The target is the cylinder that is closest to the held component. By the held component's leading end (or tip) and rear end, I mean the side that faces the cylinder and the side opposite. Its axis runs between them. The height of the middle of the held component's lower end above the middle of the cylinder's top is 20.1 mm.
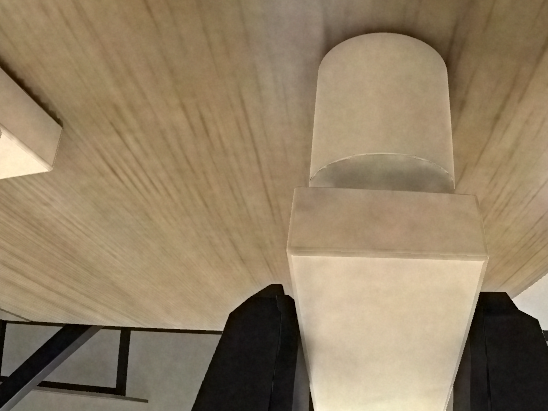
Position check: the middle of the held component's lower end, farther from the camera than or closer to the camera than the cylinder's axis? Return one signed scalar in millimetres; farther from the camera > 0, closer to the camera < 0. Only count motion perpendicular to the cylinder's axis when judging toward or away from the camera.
+10.1

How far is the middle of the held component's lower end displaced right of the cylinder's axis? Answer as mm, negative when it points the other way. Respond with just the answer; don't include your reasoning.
+0.3

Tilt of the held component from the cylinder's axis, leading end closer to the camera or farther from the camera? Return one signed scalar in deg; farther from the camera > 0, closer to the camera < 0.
+23

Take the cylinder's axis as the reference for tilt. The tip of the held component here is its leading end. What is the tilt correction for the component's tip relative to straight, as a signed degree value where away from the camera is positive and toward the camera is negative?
-23°

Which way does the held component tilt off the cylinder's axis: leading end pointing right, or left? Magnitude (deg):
0 deg

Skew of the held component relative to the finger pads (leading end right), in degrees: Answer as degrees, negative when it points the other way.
0

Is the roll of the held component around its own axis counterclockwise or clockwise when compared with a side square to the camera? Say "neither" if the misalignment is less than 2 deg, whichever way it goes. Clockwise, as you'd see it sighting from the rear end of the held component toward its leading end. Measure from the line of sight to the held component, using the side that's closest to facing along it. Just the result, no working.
neither
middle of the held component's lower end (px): [383, 301]
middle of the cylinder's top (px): [381, 191]
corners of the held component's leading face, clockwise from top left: [294, 186], [479, 190], [438, 374], [321, 371]
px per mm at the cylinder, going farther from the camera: 2.2
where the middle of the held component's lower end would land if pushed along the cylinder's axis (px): [383, 211]
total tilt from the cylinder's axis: 23 deg
